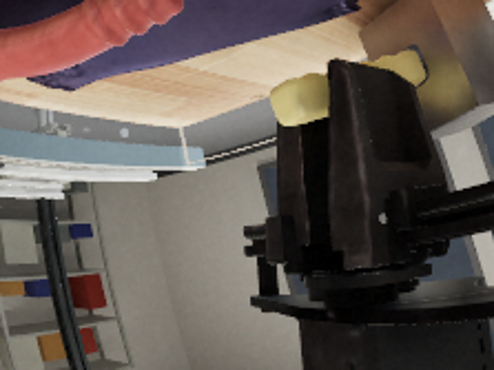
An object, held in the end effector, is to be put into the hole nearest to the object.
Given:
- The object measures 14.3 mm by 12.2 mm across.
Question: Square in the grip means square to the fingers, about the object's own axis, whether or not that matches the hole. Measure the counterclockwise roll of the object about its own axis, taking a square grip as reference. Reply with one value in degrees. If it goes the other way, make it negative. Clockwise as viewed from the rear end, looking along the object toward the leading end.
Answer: +4

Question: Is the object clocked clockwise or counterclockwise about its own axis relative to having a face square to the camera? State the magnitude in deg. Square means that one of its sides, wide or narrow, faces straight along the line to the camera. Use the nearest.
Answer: Counterclockwise, 13°

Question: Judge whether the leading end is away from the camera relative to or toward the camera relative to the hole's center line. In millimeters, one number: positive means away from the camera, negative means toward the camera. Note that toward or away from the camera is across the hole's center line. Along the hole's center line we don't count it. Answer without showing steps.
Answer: -2.4

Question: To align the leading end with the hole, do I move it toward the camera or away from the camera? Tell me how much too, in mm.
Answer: Away, 2.4 mm

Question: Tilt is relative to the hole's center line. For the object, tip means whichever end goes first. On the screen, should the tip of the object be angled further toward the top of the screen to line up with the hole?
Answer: No

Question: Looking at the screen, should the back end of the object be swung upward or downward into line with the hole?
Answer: upward

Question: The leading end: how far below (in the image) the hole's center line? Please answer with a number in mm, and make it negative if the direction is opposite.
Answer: 0.0

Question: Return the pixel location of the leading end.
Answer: (409, 70)

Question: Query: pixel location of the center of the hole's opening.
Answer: (407, 71)

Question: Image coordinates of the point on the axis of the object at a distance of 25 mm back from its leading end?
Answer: (360, 84)

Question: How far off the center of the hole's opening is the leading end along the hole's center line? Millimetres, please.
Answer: 1.7 mm

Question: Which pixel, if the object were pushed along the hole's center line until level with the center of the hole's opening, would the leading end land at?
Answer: (412, 70)

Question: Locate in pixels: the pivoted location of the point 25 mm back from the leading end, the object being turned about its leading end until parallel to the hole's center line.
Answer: (358, 73)

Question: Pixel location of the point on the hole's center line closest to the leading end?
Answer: (404, 71)
